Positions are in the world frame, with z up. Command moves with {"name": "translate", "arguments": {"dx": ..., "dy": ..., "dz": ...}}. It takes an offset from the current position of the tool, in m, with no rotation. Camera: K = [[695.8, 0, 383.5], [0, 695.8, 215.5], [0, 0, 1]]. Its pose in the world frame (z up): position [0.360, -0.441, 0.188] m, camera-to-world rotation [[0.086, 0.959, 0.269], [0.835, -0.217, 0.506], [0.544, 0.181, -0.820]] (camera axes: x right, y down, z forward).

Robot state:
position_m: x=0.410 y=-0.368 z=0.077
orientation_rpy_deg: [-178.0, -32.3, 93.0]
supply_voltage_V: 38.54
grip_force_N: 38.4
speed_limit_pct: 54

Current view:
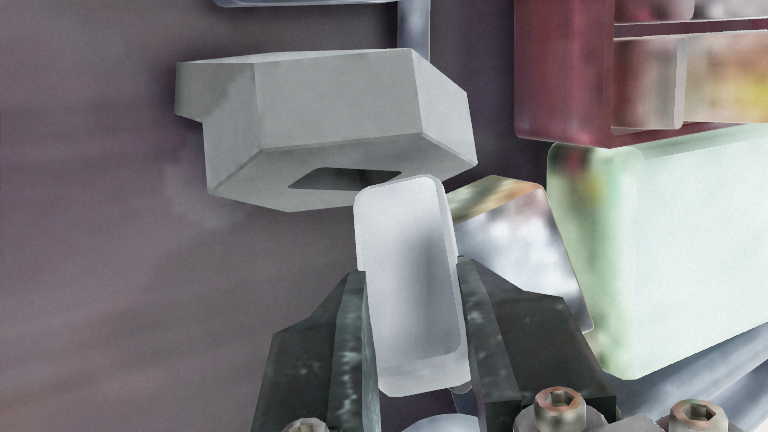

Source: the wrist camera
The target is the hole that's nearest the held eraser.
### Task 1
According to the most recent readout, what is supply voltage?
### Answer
38.54 V
